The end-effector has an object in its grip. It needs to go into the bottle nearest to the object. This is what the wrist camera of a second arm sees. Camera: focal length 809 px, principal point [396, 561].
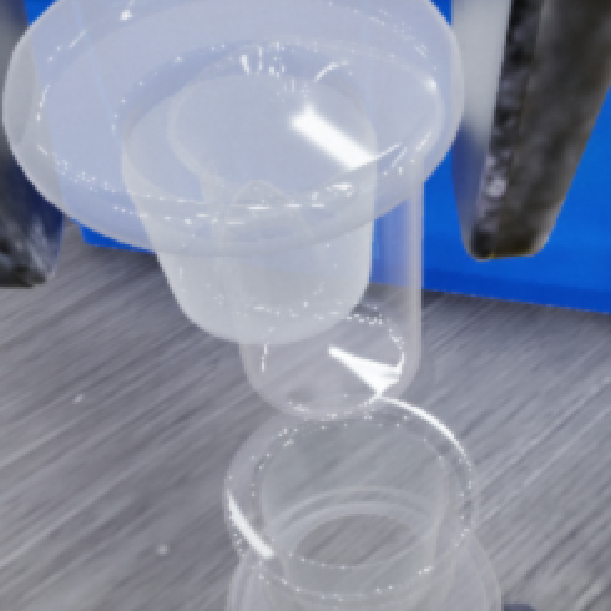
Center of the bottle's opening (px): [350, 485]
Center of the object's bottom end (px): [271, 269]
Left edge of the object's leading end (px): [170, 280]
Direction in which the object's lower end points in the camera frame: [0.00, 0.46, 0.89]
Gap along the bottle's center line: 26 mm
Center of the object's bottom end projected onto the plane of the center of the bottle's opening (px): [299, 429]
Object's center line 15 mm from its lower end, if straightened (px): [247, 132]
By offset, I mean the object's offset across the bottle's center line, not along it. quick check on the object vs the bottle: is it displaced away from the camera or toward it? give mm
away from the camera, 11 mm
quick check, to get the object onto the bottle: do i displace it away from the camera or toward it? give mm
toward the camera, 11 mm
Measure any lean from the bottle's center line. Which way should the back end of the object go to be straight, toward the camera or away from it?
Away from the camera, by 5°.
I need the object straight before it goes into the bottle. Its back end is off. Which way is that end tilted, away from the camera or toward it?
Toward the camera.
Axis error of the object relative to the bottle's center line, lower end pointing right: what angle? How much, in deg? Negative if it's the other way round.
0
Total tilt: 5°
